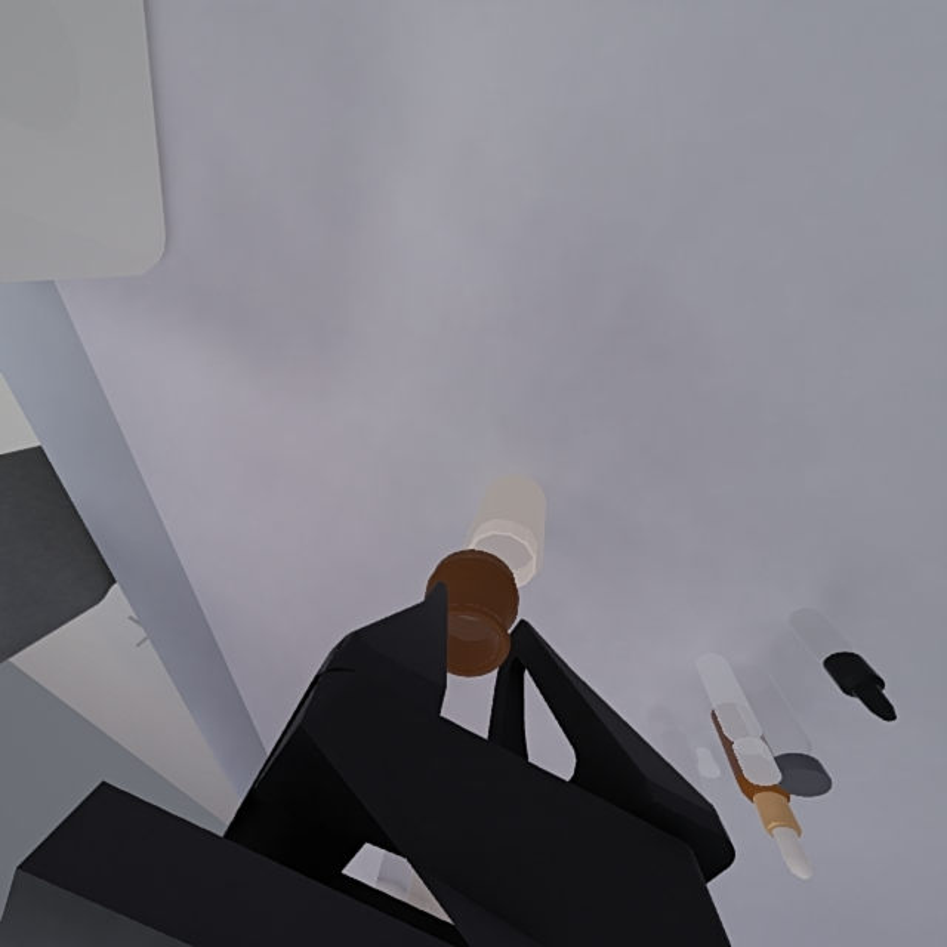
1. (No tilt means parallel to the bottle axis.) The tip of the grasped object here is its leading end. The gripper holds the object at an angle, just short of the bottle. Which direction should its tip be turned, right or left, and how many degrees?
Right, 6 degrees
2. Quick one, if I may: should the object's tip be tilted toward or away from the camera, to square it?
Toward
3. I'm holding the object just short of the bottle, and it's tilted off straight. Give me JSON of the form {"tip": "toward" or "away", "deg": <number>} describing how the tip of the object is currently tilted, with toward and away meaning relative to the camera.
{"tip": "away", "deg": 5}
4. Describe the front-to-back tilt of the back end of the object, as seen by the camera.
Leaning toward the camera
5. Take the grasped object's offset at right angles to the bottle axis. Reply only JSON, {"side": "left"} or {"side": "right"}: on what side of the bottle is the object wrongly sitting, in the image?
{"side": "left"}
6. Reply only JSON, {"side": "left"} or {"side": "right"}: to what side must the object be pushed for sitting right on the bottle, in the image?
{"side": "right"}
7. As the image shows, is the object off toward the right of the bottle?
No
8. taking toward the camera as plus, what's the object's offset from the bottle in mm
-3.7 mm
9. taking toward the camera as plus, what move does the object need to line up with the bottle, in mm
+3.7 mm
